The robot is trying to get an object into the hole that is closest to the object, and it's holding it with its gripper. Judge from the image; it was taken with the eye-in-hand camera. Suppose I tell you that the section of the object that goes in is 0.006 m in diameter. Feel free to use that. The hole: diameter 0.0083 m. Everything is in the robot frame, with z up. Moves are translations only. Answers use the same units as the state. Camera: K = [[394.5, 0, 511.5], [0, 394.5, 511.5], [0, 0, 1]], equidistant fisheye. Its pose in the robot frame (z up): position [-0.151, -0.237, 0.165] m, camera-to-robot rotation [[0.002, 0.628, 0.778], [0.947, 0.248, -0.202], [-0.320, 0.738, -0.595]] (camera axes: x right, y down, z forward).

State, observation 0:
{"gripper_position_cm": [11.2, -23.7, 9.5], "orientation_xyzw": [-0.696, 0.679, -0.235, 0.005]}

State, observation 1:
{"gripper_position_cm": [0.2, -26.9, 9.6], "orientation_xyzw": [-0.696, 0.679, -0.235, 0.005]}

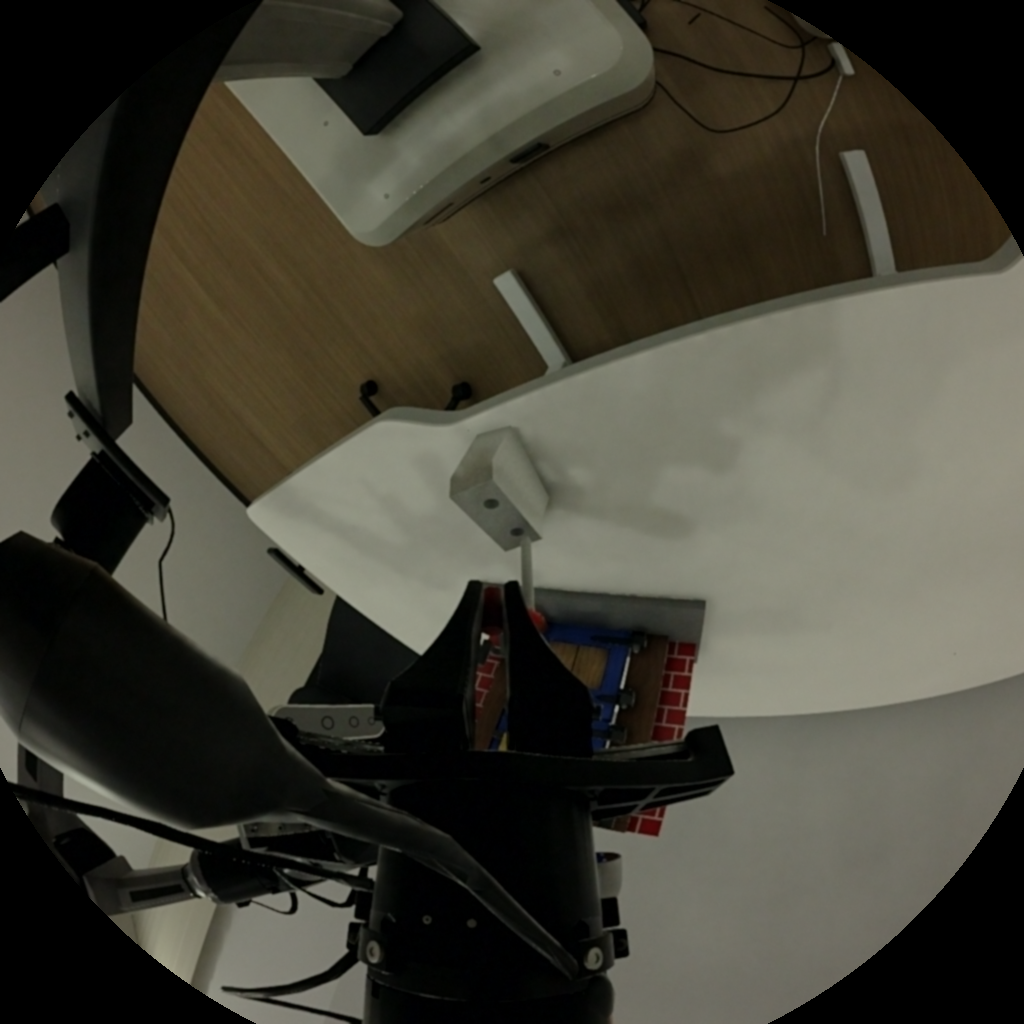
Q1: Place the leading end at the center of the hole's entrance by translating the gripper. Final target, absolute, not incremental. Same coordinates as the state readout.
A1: [0.5, -27.5, 9.2]
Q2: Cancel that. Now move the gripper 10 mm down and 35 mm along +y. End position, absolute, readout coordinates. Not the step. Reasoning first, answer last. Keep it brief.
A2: Now at [0.2, -26.9, 9.6]
Move by [0.0, 3.5, -1.0]
x: 0.2 + 0.0 = 0.2
y: -26.9 + 3.5 = -23.4
z: 9.6 - 1.0 = 8.6
So: [0.2, -23.4, 8.6]
